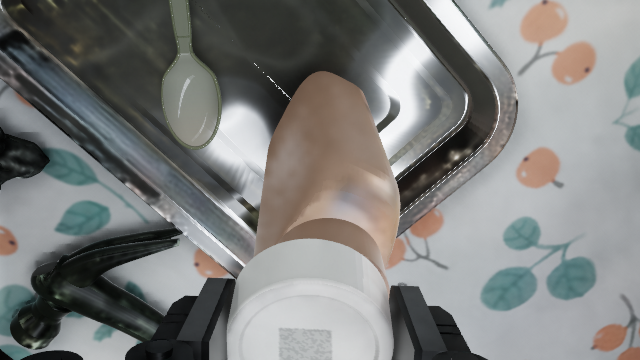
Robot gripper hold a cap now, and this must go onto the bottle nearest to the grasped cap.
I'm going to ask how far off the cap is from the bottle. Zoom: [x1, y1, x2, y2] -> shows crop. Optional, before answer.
[170, 70, 460, 360]
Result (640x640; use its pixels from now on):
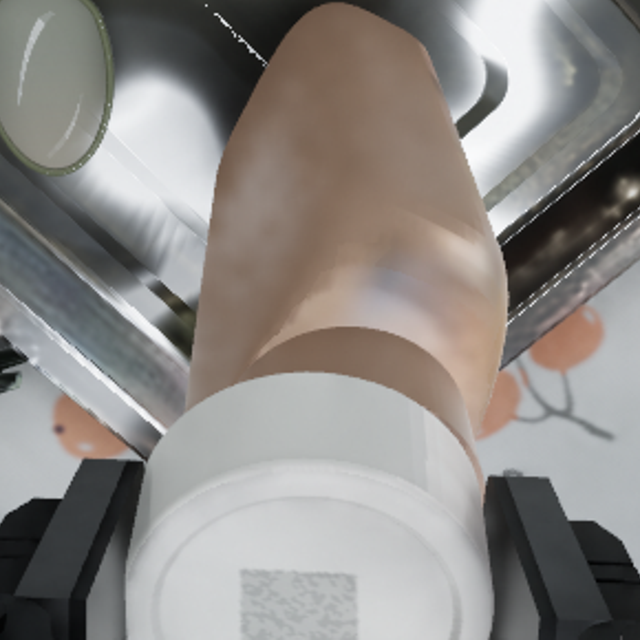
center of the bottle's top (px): (351, 509)
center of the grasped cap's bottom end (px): (309, 515)
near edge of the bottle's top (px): (345, 389)
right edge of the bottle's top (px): (488, 501)
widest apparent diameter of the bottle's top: 272 px
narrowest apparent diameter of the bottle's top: 227 px
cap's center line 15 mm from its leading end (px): (307, 602)
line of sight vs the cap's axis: 39 degrees
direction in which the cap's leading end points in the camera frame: [0.00, -0.45, 0.89]
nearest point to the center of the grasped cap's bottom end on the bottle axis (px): (357, 586)
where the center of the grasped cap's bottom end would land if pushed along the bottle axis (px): (307, 443)
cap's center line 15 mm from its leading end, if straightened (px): (312, 595)
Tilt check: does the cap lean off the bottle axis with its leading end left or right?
right
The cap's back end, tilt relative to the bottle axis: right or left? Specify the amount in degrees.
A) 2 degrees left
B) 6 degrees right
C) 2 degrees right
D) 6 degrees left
A
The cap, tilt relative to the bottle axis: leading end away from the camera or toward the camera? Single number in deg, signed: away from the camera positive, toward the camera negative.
-4
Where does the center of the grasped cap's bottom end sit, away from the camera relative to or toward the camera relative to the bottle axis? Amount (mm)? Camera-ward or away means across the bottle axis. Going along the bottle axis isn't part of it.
toward, 11 mm
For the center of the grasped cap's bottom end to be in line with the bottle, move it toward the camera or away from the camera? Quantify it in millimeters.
away, 11 mm
